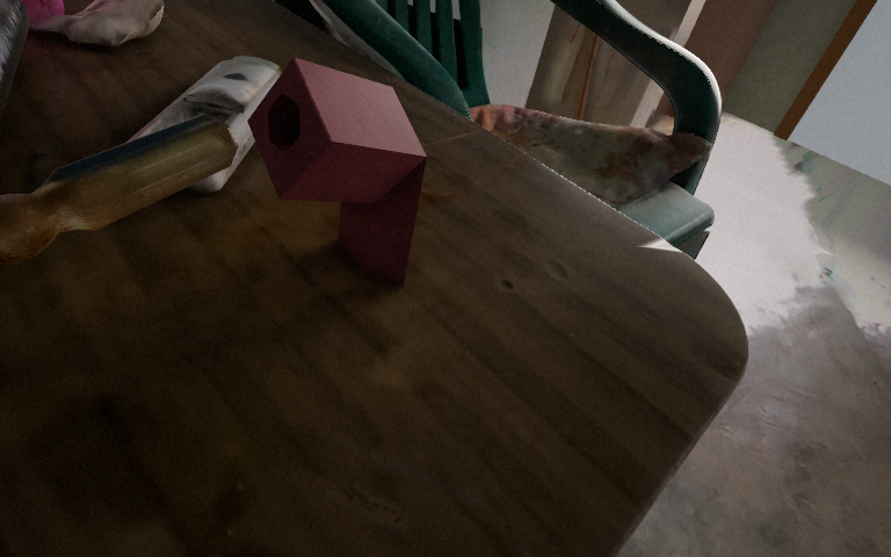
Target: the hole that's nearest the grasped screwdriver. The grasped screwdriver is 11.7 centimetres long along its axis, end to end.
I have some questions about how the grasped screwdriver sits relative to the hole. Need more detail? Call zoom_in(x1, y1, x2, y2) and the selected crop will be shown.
zoom_in(10, 0, 420, 410)
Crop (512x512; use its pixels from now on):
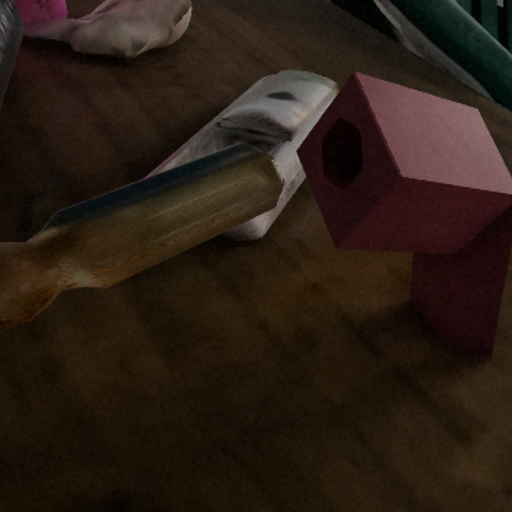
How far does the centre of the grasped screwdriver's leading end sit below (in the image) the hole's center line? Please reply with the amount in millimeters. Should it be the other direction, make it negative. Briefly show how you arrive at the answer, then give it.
Leading end at (269, 171), hole at (341, 154)
Gap along the axis ≈ 17.7 mm
Pushed straight in, it lands at (343, 181)
Its miss has a component of 26.9 px down in the image
Scale that way ≈ 4.57 px/mm
Offset = 26.9 / 4.57 = 5.9 mm
=> 5.9
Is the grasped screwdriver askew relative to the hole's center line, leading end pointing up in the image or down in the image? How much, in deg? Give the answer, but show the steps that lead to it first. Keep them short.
Leading end at (269, 171)
30 mm back along its center line: (127, 231)
If it were straight, that would be at (101, 147)
The difference has a component of 80.1 px down in the image
At about 5.97 px/mm, that's 80.1 / 5.97 = 13.4 mm
Its back end leans asin(13.4 / 30) = 27° that way, so its leading end points up in the image
=> 27° up
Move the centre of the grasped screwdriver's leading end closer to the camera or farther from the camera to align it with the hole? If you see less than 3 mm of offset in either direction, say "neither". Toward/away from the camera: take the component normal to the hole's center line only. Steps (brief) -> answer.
Leading end at (269, 171), hole at (341, 154)
Gap along the axis ≈ 17.7 mm
Pushed straight in, it lands at (343, 181)
Its miss has a component of 4.3 px closer to the camera
Scale that way ≈ 2.73 px/mm
Offset = 4.3 / 2.73 = 1.6 mm
=> neither
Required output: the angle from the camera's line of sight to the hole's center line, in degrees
55
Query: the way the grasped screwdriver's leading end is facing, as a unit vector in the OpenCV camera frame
[0.54, -0.53, 0.66]
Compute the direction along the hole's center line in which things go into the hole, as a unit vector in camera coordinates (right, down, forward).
[0.60, -0.08, 0.79]
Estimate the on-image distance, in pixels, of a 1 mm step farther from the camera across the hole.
2.7
